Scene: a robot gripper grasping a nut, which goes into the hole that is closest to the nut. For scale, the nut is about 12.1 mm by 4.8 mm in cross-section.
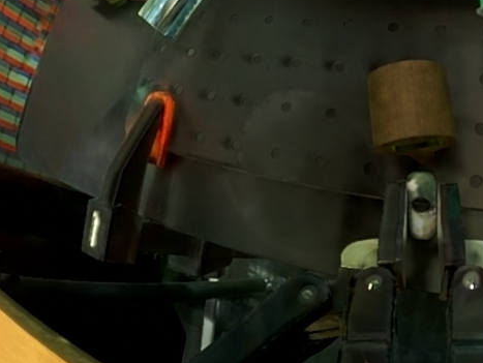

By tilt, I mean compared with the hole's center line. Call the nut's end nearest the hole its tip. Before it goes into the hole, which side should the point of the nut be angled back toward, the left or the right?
It should be angled back toward the left.
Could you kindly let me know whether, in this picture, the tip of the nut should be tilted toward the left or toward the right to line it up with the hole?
The tip should be tilted toward the left.
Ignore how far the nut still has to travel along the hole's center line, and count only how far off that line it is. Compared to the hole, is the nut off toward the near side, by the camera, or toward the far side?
Toward the far side, 3.7 mm.
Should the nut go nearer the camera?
Yes
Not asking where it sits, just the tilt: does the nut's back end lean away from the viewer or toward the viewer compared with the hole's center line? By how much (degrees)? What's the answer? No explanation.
2° away
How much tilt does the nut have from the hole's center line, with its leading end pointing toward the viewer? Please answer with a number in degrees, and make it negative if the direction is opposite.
2
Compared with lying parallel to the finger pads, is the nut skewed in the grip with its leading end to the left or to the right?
left
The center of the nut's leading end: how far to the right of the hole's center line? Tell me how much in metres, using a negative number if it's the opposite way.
0.0005
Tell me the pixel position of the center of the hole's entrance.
(416, 146)
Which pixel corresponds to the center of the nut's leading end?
(420, 172)
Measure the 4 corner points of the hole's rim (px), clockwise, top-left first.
(390, 146), (437, 139), (440, 145), (395, 152)
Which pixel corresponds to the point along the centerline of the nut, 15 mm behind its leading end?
(421, 210)
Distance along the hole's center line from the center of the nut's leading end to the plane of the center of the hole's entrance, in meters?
0.0097 m
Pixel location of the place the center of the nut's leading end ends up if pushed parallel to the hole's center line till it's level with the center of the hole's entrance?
(417, 148)
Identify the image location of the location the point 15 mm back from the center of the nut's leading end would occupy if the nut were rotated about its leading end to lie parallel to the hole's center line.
(425, 210)
